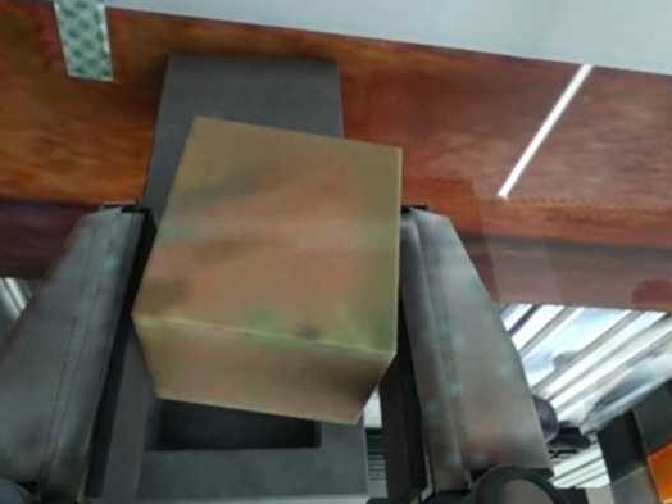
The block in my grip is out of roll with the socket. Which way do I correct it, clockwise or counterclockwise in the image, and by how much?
Counterclockwise, by 8.0°.
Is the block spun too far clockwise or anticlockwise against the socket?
clockwise
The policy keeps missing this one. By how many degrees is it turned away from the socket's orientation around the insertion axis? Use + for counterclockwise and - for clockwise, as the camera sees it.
-8.0°
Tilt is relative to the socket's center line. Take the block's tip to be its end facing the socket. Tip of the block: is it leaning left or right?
Left.
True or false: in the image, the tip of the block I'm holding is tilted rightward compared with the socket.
False
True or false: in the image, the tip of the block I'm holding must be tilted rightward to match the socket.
True
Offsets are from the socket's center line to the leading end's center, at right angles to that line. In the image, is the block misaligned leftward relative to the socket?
No
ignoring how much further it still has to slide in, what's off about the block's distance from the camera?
it's too close
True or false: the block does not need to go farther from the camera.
False
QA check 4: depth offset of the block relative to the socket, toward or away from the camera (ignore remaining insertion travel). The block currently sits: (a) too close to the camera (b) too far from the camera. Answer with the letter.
a
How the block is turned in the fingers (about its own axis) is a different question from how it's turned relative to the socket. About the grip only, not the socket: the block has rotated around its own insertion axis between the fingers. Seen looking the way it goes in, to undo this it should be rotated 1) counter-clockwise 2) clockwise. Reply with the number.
1
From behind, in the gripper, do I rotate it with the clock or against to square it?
against
